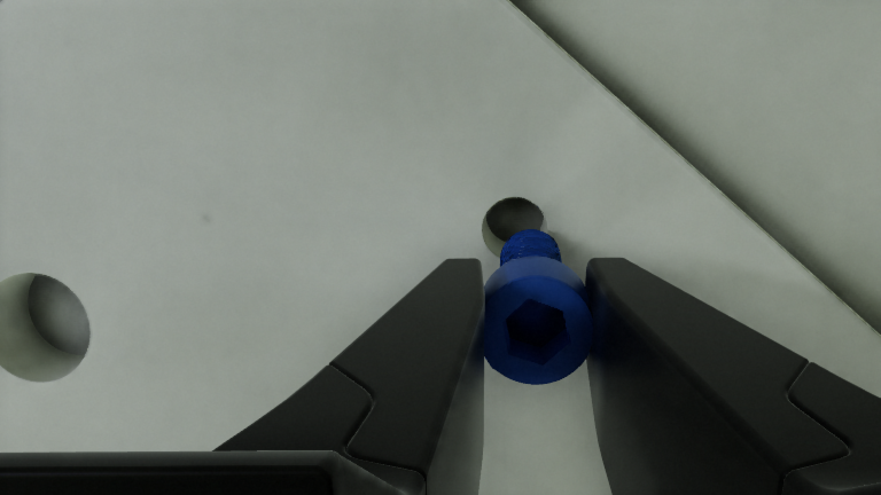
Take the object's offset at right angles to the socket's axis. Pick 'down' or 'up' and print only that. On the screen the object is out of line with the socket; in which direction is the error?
down
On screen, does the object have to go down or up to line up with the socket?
Up
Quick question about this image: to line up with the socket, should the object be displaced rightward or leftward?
It should be displaced leftward.
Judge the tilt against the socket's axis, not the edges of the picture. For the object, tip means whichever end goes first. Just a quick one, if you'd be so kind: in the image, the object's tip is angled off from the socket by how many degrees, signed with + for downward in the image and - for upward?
-6°
